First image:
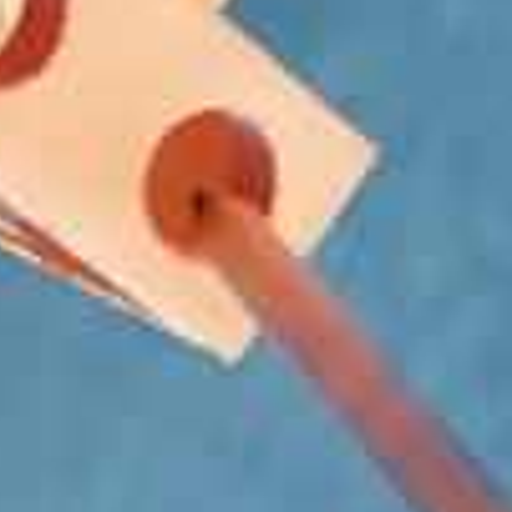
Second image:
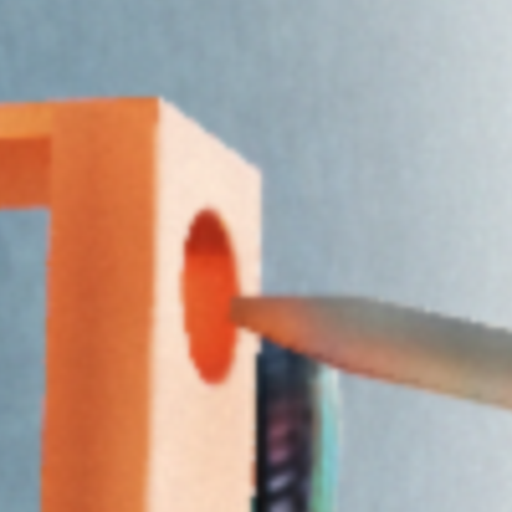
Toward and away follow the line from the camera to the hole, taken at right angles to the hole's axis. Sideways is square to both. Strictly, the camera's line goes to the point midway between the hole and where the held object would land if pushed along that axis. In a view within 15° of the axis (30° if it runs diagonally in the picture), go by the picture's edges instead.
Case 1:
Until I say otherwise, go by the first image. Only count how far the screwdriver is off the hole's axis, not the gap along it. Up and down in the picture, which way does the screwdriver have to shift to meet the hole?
Up

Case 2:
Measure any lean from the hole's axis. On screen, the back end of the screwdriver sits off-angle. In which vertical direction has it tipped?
Down

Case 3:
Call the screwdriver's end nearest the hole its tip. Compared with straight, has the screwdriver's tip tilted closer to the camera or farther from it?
Farther from the camera.

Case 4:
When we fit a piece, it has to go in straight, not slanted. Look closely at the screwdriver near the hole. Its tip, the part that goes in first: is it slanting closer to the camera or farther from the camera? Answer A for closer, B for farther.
B

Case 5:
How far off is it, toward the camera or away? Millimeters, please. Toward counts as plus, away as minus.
+0.9 mm

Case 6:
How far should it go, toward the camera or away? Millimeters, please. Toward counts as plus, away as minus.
-0.9 mm

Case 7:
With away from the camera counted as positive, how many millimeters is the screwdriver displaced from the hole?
-0.9 mm
